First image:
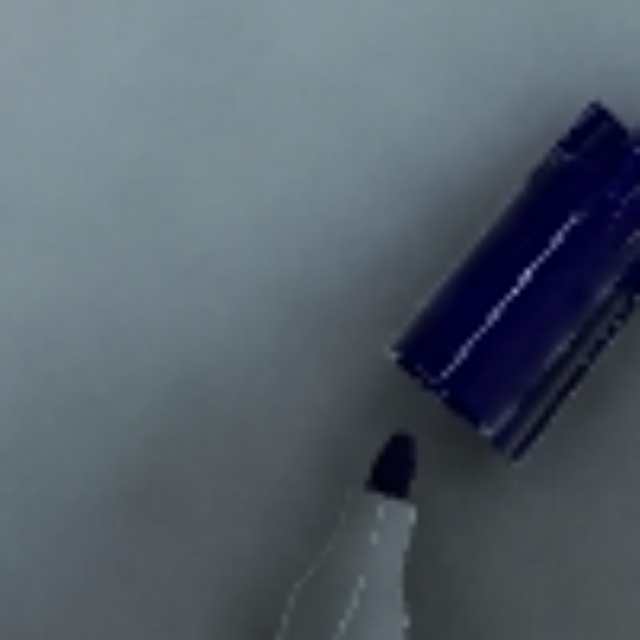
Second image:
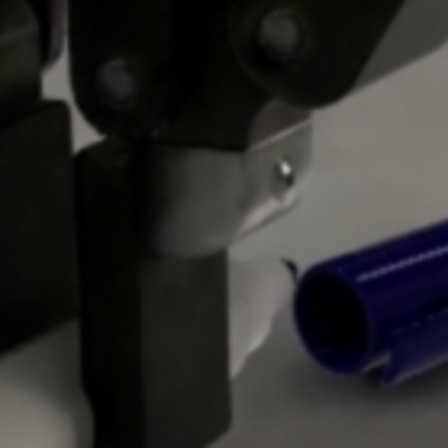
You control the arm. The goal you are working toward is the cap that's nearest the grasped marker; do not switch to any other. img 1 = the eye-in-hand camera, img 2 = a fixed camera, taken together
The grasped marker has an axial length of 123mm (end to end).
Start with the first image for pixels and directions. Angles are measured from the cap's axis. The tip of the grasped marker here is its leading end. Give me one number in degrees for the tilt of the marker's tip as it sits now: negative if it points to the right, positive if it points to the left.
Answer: +21°
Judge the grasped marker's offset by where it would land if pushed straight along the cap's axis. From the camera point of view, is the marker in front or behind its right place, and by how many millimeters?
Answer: In front, 8.7 mm
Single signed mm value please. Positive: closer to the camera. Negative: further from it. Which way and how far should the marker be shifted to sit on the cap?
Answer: -8.7
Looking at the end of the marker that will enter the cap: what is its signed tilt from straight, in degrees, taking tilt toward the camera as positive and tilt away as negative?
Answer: -3°
